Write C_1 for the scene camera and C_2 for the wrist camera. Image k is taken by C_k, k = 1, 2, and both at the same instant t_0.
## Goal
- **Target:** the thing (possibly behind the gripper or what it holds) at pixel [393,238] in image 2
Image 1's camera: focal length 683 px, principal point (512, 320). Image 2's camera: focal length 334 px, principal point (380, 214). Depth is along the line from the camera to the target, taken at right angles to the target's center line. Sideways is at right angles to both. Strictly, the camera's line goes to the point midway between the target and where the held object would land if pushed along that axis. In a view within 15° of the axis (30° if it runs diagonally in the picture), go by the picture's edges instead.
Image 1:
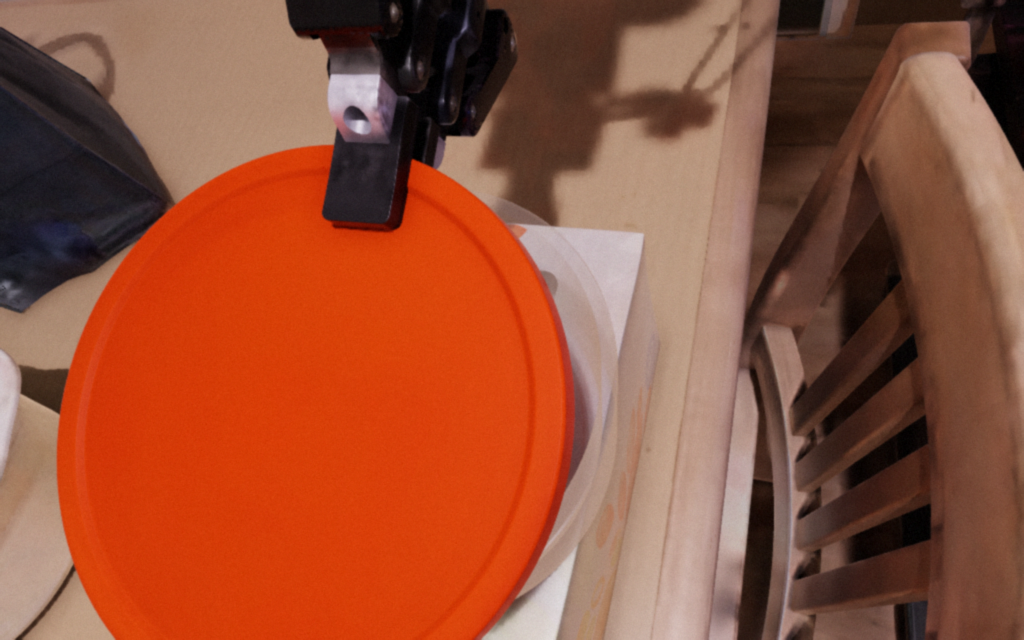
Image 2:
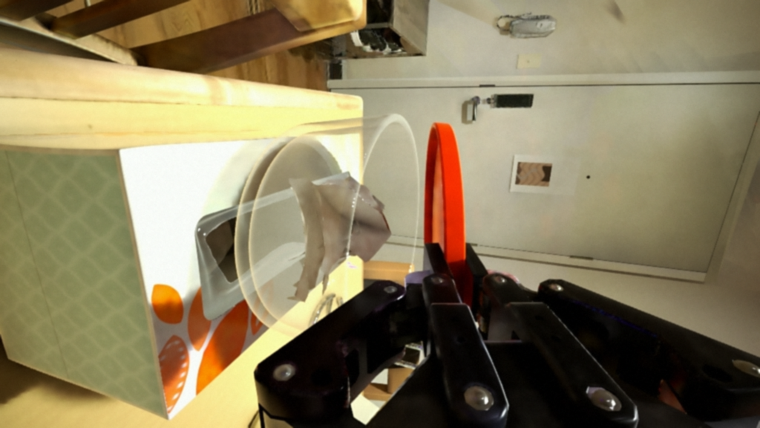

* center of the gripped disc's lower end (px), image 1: (303, 411)
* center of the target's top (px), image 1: (380, 376)
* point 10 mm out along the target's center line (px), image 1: (367, 364)
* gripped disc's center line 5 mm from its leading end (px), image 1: (293, 410)
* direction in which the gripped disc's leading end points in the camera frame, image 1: [0.26, 0.21, 0.94]
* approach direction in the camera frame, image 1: [0.25, 0.45, 0.86]
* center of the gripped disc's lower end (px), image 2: (430, 244)
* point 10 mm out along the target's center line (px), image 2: (409, 240)
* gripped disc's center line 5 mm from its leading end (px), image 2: (437, 244)
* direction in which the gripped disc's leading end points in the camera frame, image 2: [-1.00, 0.00, 0.07]
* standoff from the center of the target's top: 20.2 mm
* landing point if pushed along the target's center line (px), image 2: (401, 240)
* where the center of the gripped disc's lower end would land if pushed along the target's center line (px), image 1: (336, 432)
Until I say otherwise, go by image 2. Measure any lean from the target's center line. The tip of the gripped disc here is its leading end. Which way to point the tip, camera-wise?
Away from the camera.
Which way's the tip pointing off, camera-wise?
Toward the camera.
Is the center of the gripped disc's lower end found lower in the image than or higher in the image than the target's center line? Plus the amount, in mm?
lower, 0.5 mm
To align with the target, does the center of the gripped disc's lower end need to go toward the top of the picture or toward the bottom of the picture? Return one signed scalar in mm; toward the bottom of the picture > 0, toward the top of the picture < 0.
-0.5
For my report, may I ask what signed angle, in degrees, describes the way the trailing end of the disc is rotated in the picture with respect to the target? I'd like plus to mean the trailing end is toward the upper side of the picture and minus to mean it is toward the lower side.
+7°
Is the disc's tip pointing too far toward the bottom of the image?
Yes
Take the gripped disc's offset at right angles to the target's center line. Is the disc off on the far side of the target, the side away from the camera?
Yes
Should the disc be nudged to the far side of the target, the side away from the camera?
No
